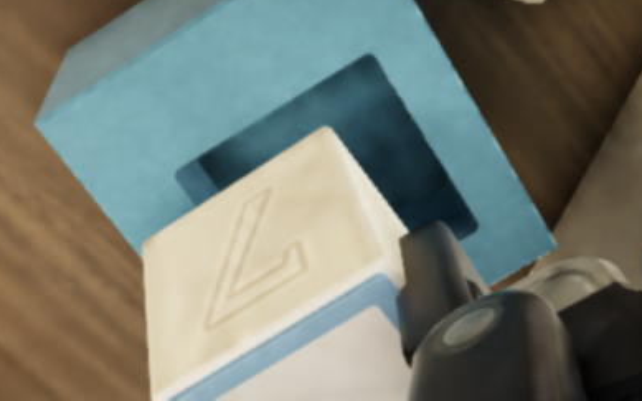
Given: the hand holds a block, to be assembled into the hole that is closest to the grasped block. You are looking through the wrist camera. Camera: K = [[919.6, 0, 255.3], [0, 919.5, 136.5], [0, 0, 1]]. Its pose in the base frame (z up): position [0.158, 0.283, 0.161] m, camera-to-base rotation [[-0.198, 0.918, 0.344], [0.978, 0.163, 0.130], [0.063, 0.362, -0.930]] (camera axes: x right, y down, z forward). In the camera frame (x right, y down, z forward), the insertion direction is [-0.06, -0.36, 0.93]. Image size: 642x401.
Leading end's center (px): [291, 253]
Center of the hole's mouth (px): [330, 201]
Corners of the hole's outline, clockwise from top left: [171, 173], [370, 48], [481, 228], [294, 337]
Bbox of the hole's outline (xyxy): [171, 48, 481, 337]
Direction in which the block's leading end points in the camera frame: [-0.14, -0.49, 0.86]
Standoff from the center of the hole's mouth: 9.5 mm
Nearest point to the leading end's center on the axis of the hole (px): [339, 230]
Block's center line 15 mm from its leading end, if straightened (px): [304, 311]
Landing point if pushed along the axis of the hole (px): [285, 222]

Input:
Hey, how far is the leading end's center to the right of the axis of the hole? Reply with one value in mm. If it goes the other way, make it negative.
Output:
-7.2

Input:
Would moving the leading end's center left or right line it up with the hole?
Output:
Right

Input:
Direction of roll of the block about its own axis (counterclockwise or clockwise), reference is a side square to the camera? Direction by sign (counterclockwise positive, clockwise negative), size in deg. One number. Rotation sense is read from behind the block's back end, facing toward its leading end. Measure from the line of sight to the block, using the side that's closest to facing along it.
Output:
+20

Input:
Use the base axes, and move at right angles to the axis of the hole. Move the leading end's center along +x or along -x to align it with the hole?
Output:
-x

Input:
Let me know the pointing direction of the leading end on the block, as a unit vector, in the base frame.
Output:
[-0.13, -0.11, -0.99]

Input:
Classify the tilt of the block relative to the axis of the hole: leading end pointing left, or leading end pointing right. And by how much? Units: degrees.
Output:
3° left

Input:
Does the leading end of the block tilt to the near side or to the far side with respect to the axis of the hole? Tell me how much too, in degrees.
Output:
9° to the near side

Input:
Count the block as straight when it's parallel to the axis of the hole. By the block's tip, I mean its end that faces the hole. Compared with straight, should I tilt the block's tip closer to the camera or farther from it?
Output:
Farther from the camera.

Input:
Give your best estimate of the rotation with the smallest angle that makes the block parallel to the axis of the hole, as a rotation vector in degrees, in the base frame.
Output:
[6, -7, 0]

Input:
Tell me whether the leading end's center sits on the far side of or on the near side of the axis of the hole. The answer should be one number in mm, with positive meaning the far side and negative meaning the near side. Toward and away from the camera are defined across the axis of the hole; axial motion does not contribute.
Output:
+1.5

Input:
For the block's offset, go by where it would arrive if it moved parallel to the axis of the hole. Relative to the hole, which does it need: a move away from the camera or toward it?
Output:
toward

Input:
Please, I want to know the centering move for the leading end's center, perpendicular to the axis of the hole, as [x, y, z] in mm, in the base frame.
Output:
[-4.5, 5.8, 0.0]
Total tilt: 10°
